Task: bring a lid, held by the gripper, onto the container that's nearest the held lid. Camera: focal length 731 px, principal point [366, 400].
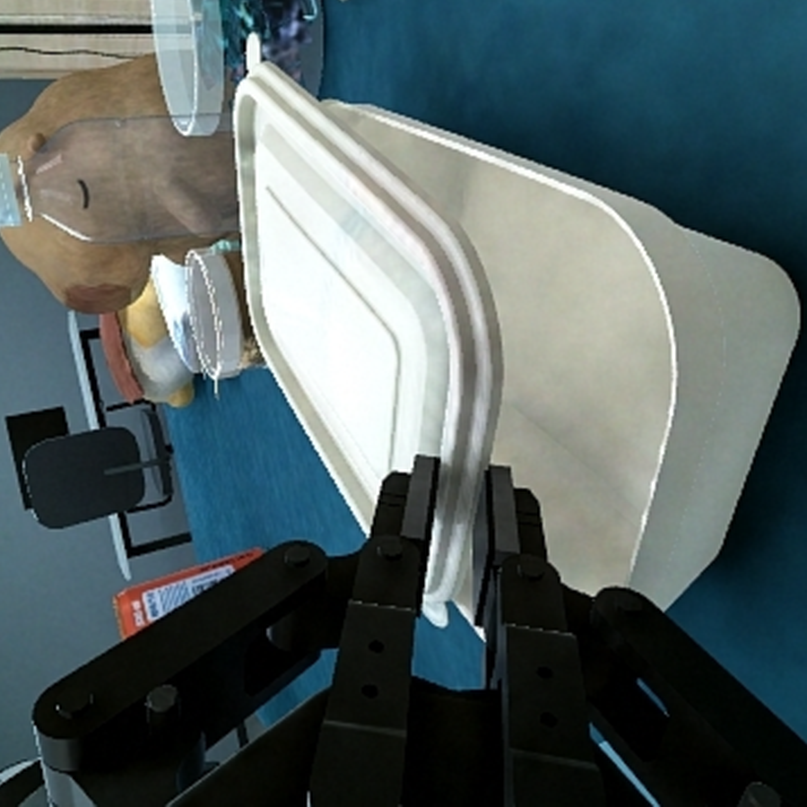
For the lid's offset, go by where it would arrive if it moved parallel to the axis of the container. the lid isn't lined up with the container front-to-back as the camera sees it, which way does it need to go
forward, toward the camera

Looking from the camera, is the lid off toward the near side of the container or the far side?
Far side

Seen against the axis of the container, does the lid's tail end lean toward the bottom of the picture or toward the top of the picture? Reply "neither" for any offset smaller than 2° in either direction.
down

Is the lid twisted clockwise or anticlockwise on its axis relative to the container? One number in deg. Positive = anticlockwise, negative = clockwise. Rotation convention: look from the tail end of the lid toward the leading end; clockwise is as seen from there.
-10

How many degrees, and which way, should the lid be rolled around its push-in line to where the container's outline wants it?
10° counterclockwise.

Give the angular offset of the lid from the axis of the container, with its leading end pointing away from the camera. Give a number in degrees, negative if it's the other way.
-2

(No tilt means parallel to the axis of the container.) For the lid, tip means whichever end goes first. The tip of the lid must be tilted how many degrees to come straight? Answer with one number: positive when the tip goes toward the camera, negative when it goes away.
-2°
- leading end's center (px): [339, 311]
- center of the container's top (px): [415, 364]
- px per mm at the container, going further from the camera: 1.5
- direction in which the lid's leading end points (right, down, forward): [0.91, -0.24, 0.34]
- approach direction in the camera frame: [0.90, -0.19, 0.38]
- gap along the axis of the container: 5.8 mm
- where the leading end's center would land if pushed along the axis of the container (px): [355, 308]
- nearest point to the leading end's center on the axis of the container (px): [398, 367]
